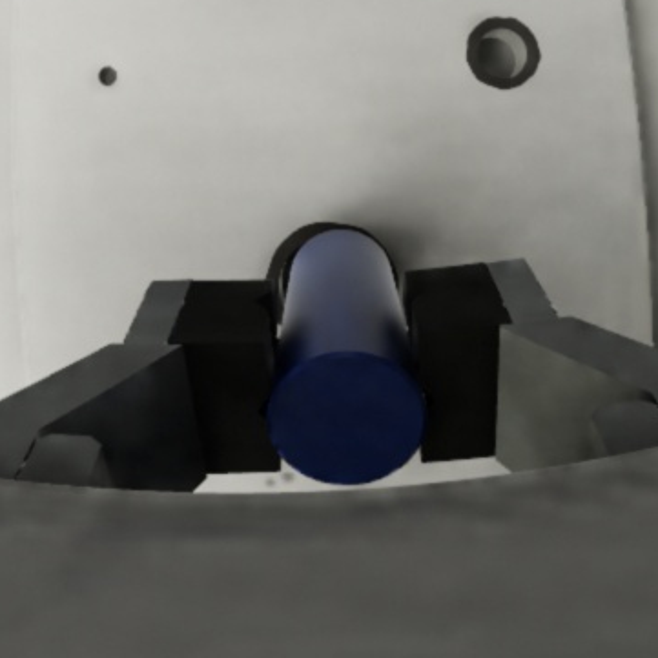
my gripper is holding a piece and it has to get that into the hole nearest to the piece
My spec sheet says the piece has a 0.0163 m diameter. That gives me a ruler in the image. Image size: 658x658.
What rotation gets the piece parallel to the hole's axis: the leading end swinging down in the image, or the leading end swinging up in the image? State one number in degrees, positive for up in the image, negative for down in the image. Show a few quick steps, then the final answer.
Leading end at [341, 276]
30 mm back along its center line: [344, 348]
If it were straight, that would be at [342, 307]
The difference has a component of 41.9 px down in the image
At about 7.69 px/mm, that's 41.9 / 7.69 = 5.4 mm
Its rear end leans asin(5.4 / 30) = 10° that way, so its leading end points up in the image
Answer: -10

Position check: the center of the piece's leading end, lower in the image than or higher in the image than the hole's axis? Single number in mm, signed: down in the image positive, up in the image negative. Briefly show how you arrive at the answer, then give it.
Leading end at [341, 276], hole at [332, 287]
Gap along the axis ≈ 3.0 mm
Pushed straight in, it lands at [340, 274]
Its miss has a component of 13.6 px up in the image
Scale that way ≈ 5.85 px/mm
Offset = 13.6 / 5.85 = 2.3 mm
Answer: -2.3

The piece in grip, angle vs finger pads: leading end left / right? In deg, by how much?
0°

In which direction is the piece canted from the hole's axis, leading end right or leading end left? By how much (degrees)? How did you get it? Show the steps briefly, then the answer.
Leading end at [341, 276]
30 mm back along its center line: [344, 348]
If it were straight, that would be at [342, 307]
The difference has a component of 2.1 px right
At about 8.09 px/mm, that's 2.1 / 8.09 = 0.3 mm
Its rear end leans asin(0.3 / 30) = 1° that way, so its leading end points left
Answer: 1° left

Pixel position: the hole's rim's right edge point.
[386, 287]

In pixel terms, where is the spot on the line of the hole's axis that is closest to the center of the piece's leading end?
[332, 290]
